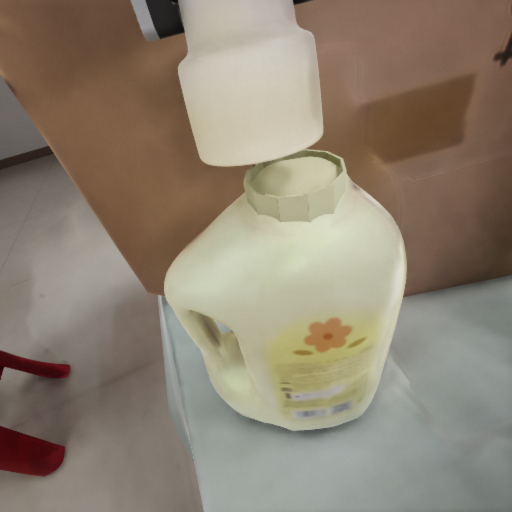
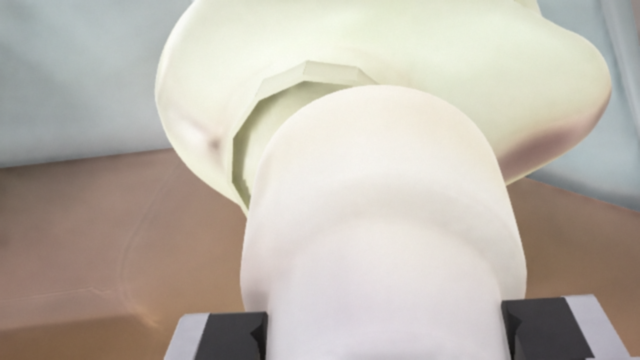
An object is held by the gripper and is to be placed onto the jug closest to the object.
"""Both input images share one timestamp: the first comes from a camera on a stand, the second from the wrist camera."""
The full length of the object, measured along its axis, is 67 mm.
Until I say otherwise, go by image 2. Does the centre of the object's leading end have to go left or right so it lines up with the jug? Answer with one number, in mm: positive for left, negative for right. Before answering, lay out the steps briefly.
Leading end at x=375, y=194, jug at x=321, y=169
Gap along the axis ≈ 15.6 mm
Pushed straight on, it lands at x=374, y=168
Its miss has a component of 53.1 px right
Scale that way ≈ 3.82 px/mm
Offset = 53.1 / 3.82 = 13.9 mm
Answer: +13.9

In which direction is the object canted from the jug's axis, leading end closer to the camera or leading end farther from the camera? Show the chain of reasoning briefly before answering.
If it were straight, the object would be seen about 27° from end-on
It's seen about 33° from end-on
Its back end leans 33 - 27 = 6° farther from the camera, so its leading end points closer to the camera
Answer: Closer

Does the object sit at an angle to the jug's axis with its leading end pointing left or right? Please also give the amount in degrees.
Left, 1°

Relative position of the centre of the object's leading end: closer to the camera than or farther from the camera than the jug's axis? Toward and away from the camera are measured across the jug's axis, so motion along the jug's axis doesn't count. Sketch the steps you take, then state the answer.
Image 2: leading end at x=375, y=194, jug at x=321, y=169
Image 1: leading end at x=260, y=145, jug at x=293, y=170
Let g be the gap along the axis, d the offset away from image 2's camera, and s the offset to the right in image 2
s ≈ 13.9 mm
In image 2 it looks 4.1 mm out along the axis: 0.42 g + 0.91 d - 0.09 s = 4.1
In image 1 it looks 13.5 mm out along the axis: 0.9 g + 0.43 d = 13.5
Solving: g = 15.6 mm, d = -1.3 mm
Answer: Closer
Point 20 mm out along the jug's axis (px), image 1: x=289, y=129
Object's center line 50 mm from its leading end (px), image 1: x=235, y=4
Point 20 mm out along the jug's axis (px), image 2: x=316, y=204
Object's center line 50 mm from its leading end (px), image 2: x=384, y=351
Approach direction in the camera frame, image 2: [0.06, -0.43, 0.90]
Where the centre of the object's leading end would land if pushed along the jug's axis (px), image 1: x=265, y=175

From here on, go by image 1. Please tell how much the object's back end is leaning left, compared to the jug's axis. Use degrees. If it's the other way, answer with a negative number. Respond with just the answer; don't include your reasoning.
+1

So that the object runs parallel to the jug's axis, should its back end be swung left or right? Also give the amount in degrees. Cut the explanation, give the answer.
Right, 1°

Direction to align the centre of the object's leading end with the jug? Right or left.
Right
